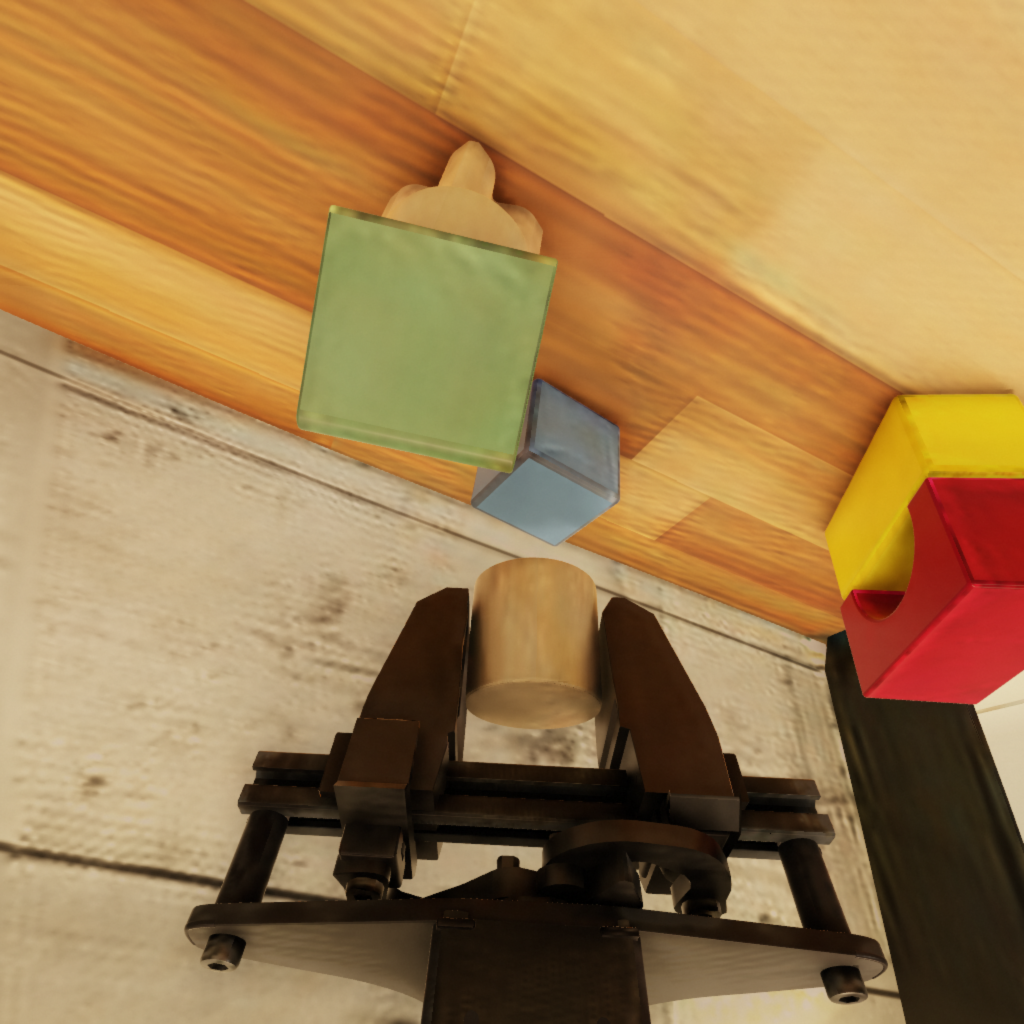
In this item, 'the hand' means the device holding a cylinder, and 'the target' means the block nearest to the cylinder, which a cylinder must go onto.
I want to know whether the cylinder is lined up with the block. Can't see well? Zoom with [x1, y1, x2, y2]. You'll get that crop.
[320, 330, 720, 730]
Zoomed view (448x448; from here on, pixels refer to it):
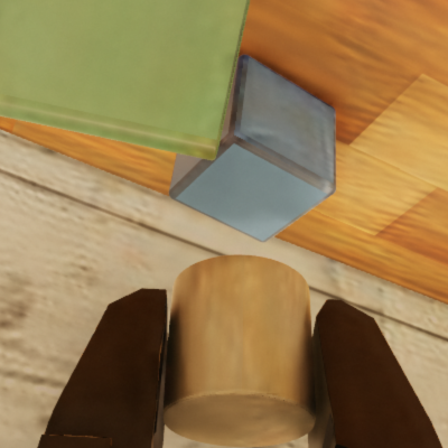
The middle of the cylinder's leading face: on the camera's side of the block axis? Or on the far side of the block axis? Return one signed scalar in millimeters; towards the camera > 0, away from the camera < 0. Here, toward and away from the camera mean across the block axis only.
-0.6
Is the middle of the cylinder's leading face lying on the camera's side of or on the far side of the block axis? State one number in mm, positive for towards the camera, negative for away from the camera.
-0.6
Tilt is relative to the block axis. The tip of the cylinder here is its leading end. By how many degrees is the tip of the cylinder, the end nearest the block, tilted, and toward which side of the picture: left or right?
4° to the left
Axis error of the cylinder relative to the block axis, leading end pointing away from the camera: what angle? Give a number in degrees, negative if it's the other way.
0
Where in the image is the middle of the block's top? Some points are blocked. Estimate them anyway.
(249, 196)
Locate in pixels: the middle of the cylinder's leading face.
(240, 290)
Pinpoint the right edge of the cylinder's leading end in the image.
(308, 293)
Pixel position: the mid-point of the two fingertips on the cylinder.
(239, 327)
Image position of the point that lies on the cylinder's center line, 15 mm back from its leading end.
(239, 355)
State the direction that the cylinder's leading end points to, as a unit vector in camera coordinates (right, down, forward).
[0.04, -0.79, 0.61]
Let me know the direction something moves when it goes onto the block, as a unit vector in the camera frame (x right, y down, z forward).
[0.11, -0.78, 0.61]
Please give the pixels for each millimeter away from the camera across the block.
2.6
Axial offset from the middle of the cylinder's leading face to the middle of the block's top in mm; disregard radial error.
25.8 mm
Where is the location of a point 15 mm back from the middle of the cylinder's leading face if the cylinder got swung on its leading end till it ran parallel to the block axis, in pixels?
(234, 354)
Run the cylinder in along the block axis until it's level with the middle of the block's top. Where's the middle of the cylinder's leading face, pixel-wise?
(250, 197)
